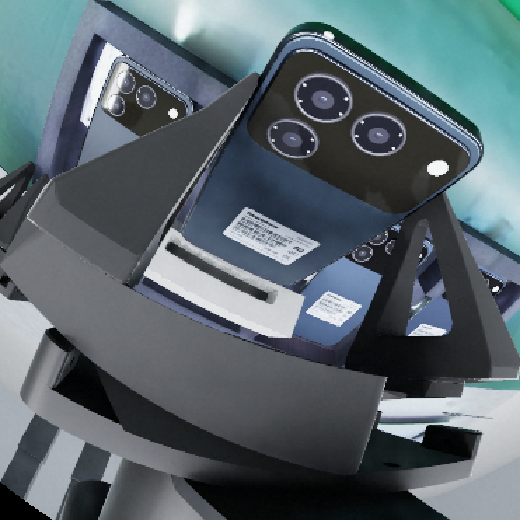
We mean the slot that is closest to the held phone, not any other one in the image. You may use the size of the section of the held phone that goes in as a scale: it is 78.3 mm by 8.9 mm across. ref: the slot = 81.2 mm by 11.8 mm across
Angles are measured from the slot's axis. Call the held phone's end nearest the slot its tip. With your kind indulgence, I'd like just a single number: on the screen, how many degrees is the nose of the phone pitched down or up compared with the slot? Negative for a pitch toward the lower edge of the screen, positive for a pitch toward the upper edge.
-6.5°
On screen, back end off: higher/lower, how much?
Higher, 6.5°
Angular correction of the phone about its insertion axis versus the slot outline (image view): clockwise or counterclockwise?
clockwise
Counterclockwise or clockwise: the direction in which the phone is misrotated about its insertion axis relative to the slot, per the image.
counterclockwise
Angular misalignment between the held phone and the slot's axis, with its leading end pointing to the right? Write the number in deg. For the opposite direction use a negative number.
-0.9
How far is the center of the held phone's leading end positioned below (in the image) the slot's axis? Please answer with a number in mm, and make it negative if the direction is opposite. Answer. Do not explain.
-7
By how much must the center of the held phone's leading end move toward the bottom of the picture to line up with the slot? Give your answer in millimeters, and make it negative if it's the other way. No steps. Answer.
7
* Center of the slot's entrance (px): (222, 272)
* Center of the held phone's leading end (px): (235, 260)
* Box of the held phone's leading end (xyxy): [188, 235, 280, 283]
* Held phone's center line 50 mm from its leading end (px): (264, 233)
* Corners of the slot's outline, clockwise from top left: (171, 234), (279, 290), (273, 305), (163, 249)
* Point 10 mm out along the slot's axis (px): (226, 270)
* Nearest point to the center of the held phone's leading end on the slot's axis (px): (226, 270)
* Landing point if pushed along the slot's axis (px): (231, 263)
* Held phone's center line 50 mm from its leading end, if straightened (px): (262, 243)
